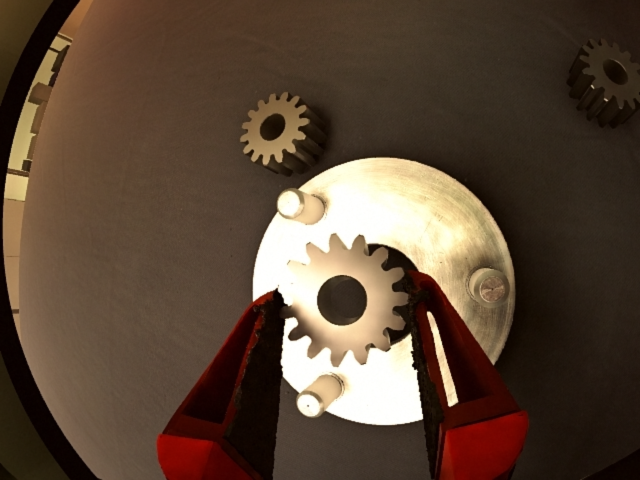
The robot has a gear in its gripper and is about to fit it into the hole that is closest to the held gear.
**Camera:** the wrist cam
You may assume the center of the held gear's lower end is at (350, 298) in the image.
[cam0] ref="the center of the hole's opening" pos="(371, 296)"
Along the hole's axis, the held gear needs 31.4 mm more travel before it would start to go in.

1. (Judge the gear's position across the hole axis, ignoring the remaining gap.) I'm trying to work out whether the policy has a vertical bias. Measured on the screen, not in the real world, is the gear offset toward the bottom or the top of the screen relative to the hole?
Top
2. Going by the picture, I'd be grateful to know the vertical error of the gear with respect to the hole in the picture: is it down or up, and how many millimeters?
Up, 2.7 mm
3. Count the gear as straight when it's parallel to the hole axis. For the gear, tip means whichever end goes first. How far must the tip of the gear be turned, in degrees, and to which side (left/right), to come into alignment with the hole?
11 degrees, right
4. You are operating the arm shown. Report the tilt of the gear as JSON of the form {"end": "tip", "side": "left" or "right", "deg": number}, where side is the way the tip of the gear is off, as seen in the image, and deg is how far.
{"end": "tip", "side": "left", "deg": 11}
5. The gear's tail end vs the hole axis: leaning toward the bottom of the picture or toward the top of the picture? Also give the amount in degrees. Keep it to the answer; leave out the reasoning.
Up, 6°
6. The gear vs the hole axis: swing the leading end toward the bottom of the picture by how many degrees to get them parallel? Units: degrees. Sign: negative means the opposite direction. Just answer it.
-6
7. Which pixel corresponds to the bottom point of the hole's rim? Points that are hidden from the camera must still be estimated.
(370, 348)
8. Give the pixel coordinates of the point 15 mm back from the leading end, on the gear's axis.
(345, 299)
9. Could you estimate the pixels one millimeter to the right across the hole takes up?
2.0
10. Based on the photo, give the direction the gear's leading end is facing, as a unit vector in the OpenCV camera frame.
[0.20, 0.16, 0.97]
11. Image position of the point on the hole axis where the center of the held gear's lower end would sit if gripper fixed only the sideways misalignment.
(352, 305)
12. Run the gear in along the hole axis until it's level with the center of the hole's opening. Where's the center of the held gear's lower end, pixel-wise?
(369, 291)
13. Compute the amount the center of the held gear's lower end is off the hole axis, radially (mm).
2.9 mm
